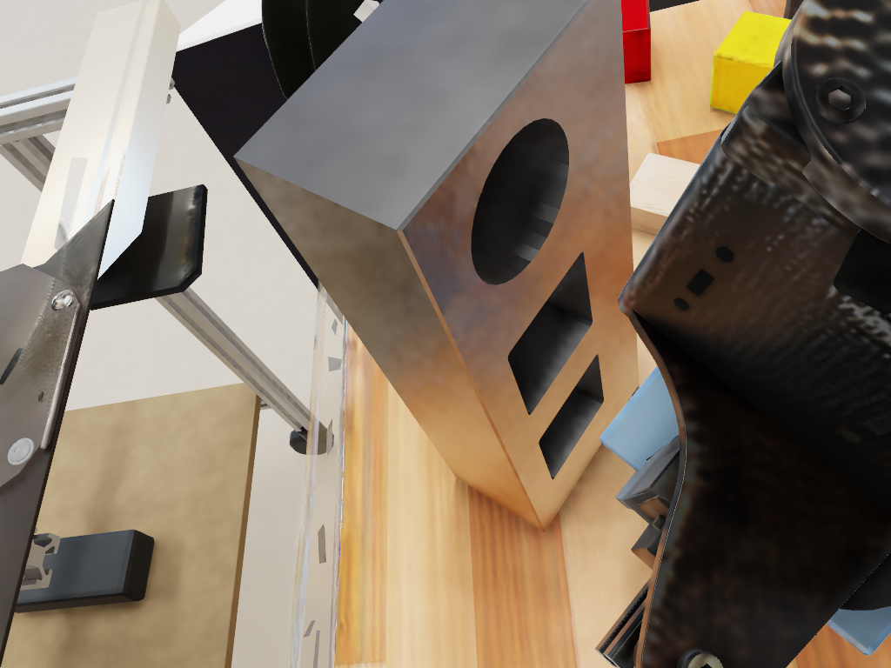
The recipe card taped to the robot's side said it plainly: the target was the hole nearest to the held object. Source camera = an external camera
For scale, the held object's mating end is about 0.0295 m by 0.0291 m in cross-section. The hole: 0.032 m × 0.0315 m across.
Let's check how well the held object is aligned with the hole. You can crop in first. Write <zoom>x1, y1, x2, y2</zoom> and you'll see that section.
<zoom>350, 190, 730, 570</zoom>
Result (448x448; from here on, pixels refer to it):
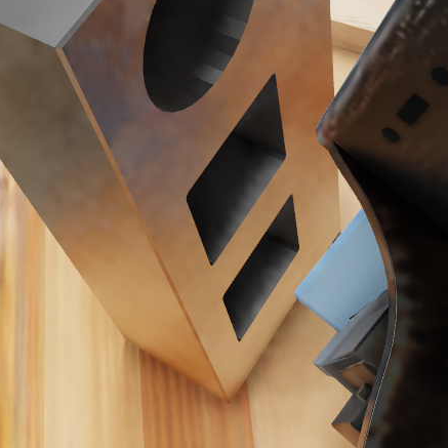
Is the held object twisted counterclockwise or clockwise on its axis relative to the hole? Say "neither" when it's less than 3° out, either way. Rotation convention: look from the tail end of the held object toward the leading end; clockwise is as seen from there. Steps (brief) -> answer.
Across its leading end, its midline runs from [296, 295] to [393, 176]
Matched to the hole, that would run from [297, 292] to [389, 182]
So it's rolled about 18° counterclockwise
Final answer: Counterclockwise
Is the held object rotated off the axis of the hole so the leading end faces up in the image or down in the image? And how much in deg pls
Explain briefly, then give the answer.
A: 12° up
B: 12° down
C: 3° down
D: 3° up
Leading end at [344, 236]
10 mm back along its center line: [388, 269]
If it were straight, that would be at [394, 260]
The difference has a component of 10.8 px down in the image
At about 5.4 px/mm, that's 10.8 / 5.4 = 2.0 mm
Its tail end leans asin(2.0 / 10) = 12° that way, so its leading end points up in the image
Final answer: A
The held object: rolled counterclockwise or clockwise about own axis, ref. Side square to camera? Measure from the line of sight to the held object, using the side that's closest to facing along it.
Clockwise
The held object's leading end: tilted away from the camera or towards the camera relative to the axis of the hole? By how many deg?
9° towards
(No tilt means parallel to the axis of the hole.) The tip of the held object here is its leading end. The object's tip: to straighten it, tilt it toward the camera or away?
Away, by 9°.
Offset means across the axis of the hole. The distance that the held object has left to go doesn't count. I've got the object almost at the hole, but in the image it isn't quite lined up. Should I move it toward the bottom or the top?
top
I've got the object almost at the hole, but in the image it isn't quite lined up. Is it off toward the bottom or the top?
bottom
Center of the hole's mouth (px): [241, 174]
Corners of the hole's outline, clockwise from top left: [274, 71], [287, 156], [211, 268], [185, 196]
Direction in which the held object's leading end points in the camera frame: [-0.74, -0.60, 0.31]
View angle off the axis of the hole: 69°
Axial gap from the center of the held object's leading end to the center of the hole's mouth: 24.1 mm
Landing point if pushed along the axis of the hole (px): [237, 184]
